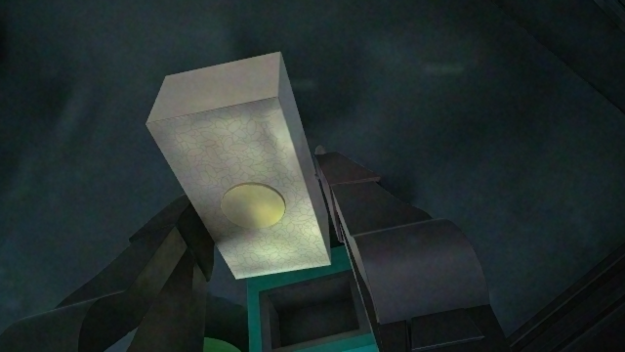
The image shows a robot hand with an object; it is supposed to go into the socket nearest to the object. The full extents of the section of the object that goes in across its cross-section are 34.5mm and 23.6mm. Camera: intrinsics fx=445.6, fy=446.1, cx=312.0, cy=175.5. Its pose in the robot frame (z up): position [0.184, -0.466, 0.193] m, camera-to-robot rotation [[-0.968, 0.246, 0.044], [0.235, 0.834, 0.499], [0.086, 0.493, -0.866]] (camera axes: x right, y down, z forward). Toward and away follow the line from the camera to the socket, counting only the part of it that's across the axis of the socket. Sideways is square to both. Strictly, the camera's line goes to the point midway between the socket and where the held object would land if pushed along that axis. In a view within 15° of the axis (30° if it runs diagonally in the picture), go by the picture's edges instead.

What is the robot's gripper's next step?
Turn the object 6° counterclockwise, as seen from its back end. Shift the object 8.8 mm toward the camera. Then slide it straight in.

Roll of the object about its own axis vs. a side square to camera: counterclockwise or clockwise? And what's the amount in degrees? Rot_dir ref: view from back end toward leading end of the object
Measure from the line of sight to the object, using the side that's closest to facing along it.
19° clockwise

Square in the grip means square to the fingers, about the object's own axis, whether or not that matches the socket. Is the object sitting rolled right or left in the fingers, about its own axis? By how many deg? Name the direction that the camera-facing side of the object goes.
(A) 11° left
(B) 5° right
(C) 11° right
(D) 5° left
D

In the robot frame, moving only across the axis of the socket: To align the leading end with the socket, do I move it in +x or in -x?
-x

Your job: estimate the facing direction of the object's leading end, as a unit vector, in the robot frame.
[0.00, 0.98, -0.21]

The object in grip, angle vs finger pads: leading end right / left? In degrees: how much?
0°

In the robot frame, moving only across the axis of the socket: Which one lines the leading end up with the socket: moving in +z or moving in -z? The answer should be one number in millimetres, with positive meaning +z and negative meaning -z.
8.4

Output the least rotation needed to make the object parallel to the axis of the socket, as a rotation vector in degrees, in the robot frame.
[-2, 0, 0]

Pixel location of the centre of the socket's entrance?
[311, 310]

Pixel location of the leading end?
[283, 245]

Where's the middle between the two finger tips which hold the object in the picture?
[264, 180]

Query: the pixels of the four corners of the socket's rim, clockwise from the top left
[267, 294], [347, 275], [360, 328], [271, 349]

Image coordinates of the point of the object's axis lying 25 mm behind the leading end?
[264, 199]

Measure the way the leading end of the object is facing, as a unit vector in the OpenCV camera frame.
[0.21, 0.71, 0.67]

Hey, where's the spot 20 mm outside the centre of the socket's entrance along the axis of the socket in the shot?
[300, 285]

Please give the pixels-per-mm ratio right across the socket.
2.5

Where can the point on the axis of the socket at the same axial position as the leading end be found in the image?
[290, 263]

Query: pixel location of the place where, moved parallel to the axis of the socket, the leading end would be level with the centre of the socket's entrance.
[304, 293]

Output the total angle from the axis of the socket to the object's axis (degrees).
2
